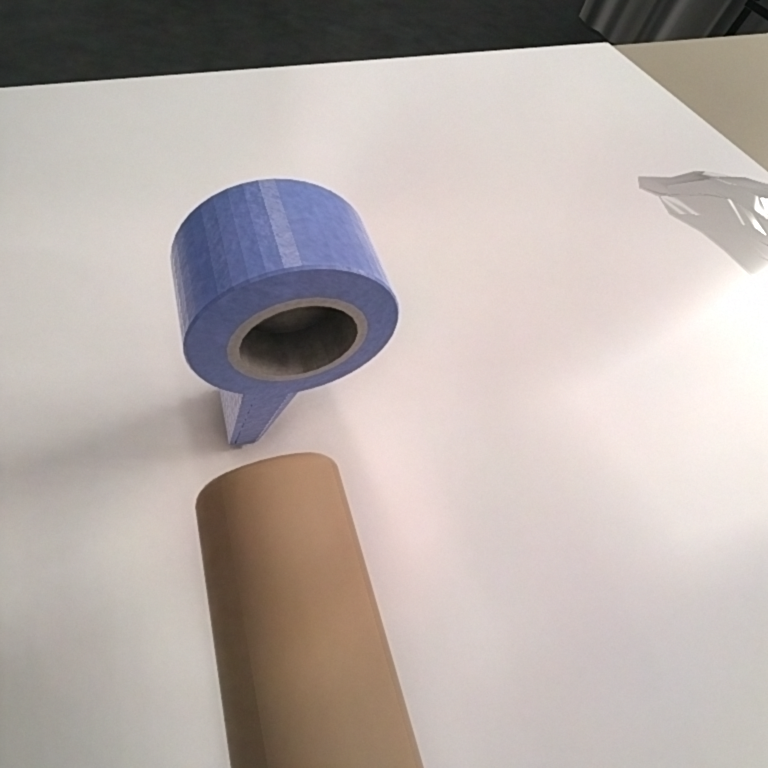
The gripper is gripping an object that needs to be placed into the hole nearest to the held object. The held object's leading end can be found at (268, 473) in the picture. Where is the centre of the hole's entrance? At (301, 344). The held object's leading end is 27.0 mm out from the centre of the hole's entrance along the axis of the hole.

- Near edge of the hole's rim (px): (296, 307)
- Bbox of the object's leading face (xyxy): [195, 447, 332, 496]
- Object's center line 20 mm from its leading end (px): (292, 585)
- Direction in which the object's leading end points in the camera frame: [-0.32, -0.87, 0.37]
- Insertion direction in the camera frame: [-0.33, -0.86, 0.40]
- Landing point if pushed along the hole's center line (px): (242, 355)
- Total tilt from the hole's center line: 2 degrees
